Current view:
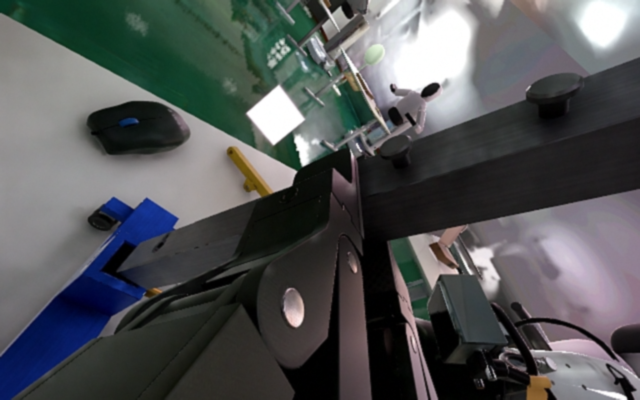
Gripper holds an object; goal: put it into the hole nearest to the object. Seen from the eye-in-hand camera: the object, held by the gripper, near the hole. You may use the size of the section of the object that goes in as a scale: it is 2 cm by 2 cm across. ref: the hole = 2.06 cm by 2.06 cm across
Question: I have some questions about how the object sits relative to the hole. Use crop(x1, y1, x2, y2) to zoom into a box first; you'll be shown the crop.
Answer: crop(60, 180, 230, 350)
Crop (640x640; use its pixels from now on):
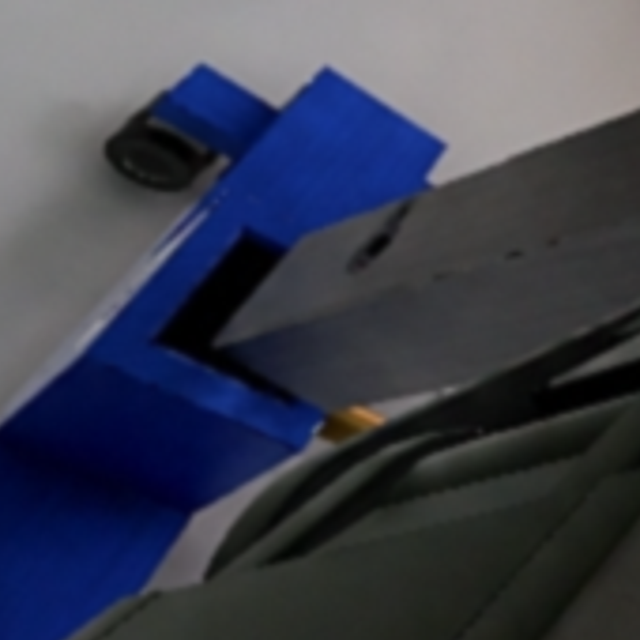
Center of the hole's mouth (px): (266, 315)
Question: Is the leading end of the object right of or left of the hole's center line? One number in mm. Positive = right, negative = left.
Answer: 4
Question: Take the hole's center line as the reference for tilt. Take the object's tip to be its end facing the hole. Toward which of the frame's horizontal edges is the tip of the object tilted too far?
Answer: Toward the top edge
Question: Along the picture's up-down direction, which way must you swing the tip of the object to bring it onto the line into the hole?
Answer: Downward
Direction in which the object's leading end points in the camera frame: [-0.85, 0.27, 0.44]
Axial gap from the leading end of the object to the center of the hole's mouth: 13 mm
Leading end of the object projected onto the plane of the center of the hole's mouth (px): (276, 350)
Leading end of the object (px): (316, 323)
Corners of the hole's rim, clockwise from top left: (243, 228), (365, 294), (290, 405), (148, 340)
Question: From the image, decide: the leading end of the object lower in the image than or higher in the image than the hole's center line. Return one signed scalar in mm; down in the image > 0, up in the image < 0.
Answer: 5
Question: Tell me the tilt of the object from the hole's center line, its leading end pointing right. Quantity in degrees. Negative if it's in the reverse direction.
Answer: -8
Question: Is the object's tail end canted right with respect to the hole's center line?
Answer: Yes
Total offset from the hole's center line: 6 mm
